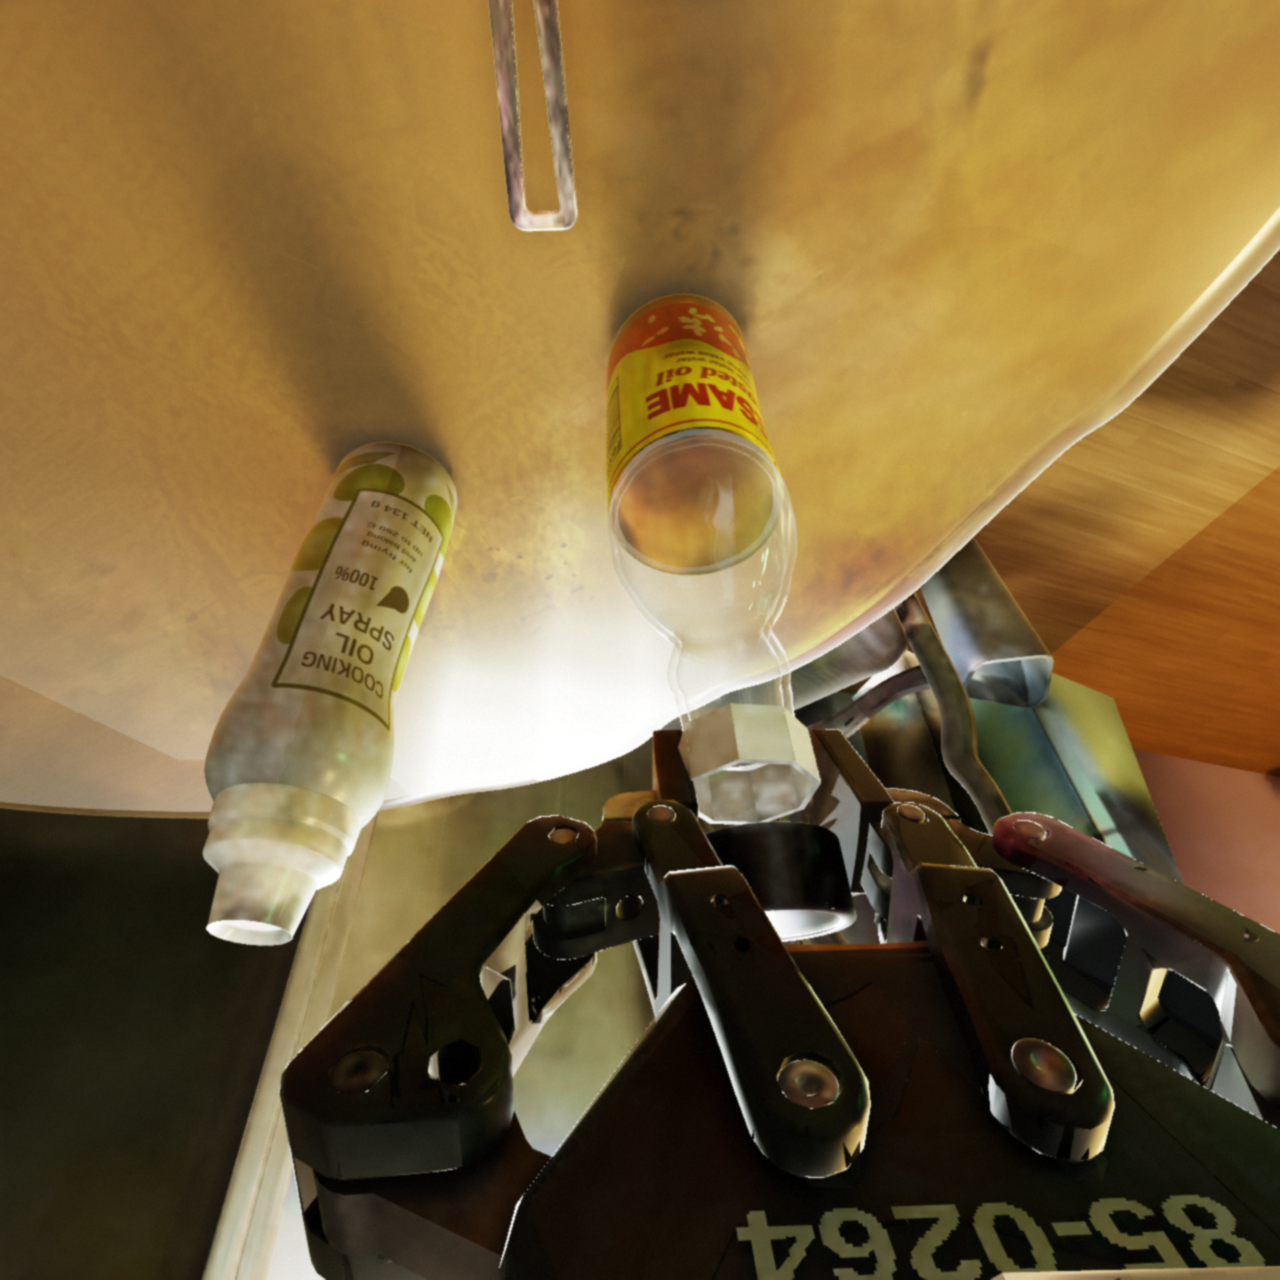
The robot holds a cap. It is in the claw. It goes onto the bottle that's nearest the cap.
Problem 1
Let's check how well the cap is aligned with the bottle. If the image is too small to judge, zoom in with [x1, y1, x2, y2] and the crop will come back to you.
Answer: [620, 710, 900, 990]
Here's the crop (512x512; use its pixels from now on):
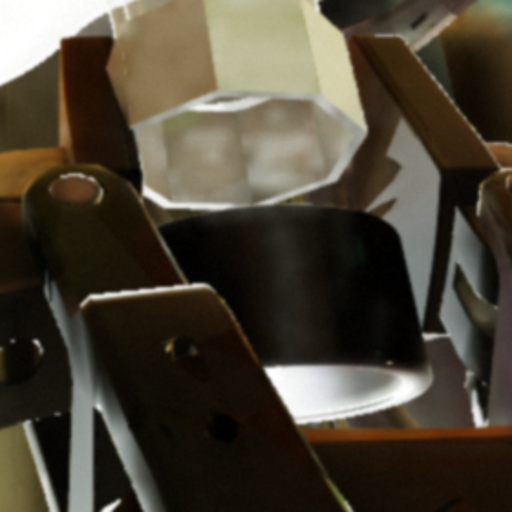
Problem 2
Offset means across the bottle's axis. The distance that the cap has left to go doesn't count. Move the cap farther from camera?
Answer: No
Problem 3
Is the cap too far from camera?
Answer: Yes
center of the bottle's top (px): [238, 154]
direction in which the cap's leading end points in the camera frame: [-0.04, -0.82, 0.57]
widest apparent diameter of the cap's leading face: 290 px
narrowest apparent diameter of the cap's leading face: 88 px
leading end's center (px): [253, 249]
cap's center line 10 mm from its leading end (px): [265, 335]
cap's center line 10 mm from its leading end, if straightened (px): [266, 331]
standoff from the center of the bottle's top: 6.7 mm
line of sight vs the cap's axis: 73°
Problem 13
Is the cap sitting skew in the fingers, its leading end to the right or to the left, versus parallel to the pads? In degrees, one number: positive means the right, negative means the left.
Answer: -1
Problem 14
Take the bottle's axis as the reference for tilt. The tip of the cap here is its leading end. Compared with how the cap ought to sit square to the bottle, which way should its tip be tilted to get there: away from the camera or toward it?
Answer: Away from the camera
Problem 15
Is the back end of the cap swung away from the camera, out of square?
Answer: Yes
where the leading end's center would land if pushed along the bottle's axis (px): [244, 198]
